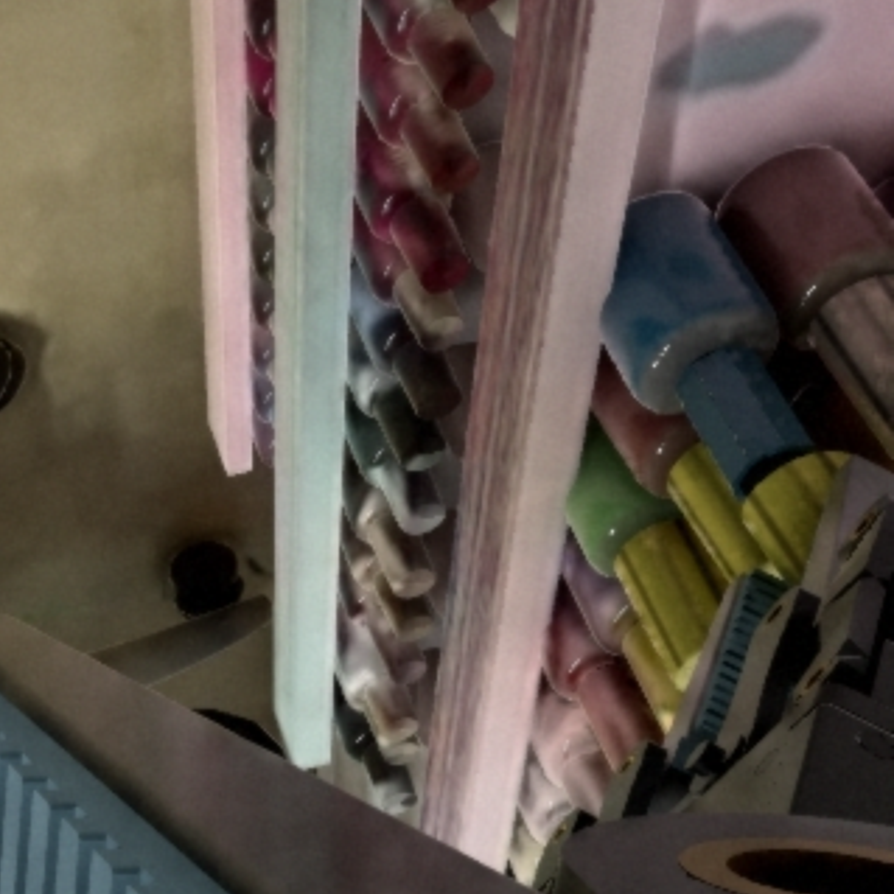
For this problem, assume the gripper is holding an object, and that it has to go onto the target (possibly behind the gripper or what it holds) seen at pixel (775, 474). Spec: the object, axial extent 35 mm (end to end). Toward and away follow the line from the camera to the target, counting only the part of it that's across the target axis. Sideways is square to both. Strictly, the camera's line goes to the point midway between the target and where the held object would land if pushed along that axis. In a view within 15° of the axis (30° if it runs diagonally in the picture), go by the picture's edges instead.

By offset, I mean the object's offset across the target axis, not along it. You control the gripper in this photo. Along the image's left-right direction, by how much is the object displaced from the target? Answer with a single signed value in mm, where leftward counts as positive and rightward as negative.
-1.8 mm

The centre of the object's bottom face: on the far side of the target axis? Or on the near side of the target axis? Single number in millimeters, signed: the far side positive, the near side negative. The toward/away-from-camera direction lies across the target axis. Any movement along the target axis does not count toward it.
2.1
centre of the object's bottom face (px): [797, 490]
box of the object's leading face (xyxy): [740, 449, 856, 529]
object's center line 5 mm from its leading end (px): [809, 507]
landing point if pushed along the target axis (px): [787, 474]
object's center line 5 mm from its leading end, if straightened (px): [808, 507]
